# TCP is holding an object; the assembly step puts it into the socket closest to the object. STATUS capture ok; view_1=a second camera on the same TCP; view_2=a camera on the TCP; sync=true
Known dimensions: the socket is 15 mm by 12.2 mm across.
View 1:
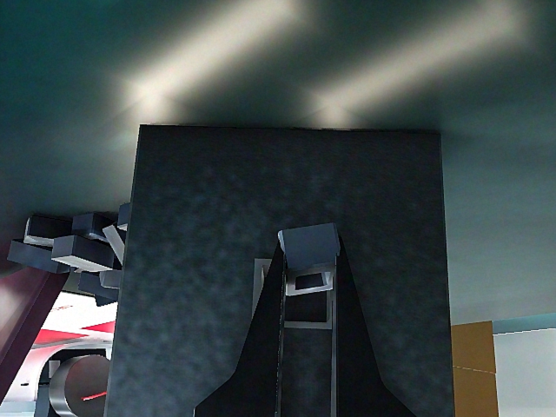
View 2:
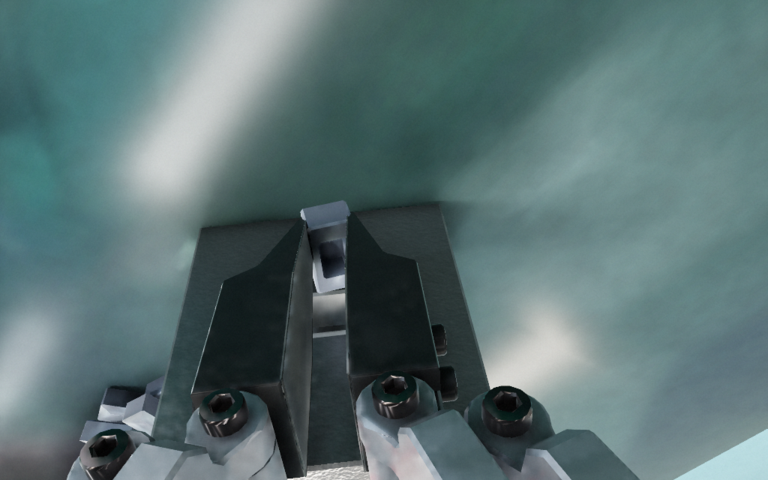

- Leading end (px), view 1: [306, 275]
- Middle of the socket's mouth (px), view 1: [295, 293]
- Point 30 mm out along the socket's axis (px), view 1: [298, 256]
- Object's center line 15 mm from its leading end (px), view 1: [309, 254]
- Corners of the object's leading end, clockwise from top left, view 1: [278, 261], [328, 253], [335, 289], [284, 297]
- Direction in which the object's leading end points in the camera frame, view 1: [0.00, 0.36, 0.93]
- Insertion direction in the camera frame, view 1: [0.01, 0.34, 0.94]
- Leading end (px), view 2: [336, 279]
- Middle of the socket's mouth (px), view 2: [332, 312]
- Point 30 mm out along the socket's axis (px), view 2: [315, 217]
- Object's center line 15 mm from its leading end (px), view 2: [328, 230]
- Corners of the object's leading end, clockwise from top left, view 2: [311, 274], [353, 264], [361, 285], [318, 295]
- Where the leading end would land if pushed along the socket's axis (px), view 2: [340, 306]
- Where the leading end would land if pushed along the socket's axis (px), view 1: [305, 285]

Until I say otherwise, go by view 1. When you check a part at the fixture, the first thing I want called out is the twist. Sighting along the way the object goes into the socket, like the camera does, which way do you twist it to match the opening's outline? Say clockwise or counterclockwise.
clockwise

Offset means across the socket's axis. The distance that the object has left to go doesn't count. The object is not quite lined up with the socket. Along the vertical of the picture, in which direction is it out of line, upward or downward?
Upward

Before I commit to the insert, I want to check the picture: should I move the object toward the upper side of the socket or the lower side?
Move it toward the lower side in the picture.

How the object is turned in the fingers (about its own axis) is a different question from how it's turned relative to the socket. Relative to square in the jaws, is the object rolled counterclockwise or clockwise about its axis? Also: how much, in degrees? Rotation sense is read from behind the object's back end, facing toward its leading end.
Counterclockwise, 11°

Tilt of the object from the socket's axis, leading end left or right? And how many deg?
0°

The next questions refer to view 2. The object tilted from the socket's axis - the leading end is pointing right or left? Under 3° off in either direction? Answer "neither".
neither

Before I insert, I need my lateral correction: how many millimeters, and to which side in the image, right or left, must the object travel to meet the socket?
2.3 mm, left

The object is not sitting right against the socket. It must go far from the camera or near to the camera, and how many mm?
Near to the camera, by 1.6 mm.

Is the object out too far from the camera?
Yes
